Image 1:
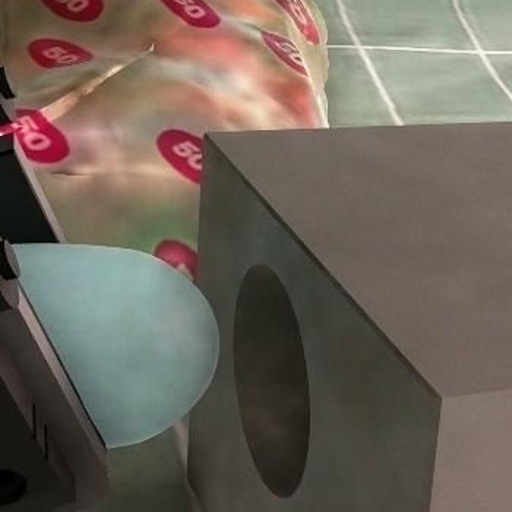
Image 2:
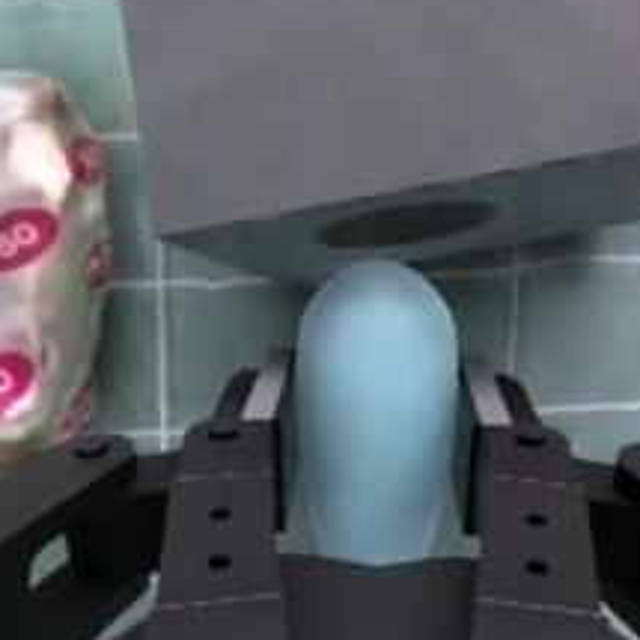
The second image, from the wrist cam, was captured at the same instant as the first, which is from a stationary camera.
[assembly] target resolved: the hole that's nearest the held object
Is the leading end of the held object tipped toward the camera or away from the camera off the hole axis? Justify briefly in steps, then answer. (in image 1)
If it were straight, the held object would be seen about 74° from end-on
It's seen about 81° from end-on
Its back end leans 81 - 74 = 7° away from the camera, so its leading end points toward the camera
Answer: toward
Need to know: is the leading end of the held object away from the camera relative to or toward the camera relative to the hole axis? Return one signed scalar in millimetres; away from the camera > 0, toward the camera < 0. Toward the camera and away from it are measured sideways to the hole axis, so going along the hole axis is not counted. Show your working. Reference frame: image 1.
Image 1: leading end at [218, 343], hole at [268, 380]
Image 2: leading end at [377, 260], hole at [407, 227]
Let g be the gap along the axis, d the offset away from image 1's camera, and s the offset downward in image 1
s ≈ -6.5 mm
In image 1 it looks 7.1 mm out along the axis: 0.95 g + 0.3 d = 7.1
In image 2 it looks -6.7 mm across the axis (right is positive): -0.82 d + 0.57 s = -6.7
Solving: g = 6.3 mm, d = 3.7 mm
Answer: 3.7
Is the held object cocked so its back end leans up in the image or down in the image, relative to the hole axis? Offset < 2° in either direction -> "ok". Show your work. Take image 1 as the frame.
Leading end at [218, 343]
20 mm back along its center line: [83, 346]
If it were straight, that would be at [85, 358]
The difference has a component of 12.0 px up in the image
At about 6.72 px/mm, that's 12.0 / 6.72 = 1.8 mm
Its back end leans asin(1.8 / 20) = 5° that way, so its leading end points down in the image
Answer: up
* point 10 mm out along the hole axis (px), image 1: [205, 388]
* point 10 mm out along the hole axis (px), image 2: [414, 276]
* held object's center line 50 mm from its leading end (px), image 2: [375, 516]
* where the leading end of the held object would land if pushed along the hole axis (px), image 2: [373, 228]
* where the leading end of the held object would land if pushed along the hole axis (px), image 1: [257, 339]
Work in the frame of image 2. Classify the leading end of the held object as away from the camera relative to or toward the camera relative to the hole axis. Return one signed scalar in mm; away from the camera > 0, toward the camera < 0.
-3.1
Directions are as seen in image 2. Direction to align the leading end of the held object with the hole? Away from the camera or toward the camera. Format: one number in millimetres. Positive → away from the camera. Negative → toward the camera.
3.1
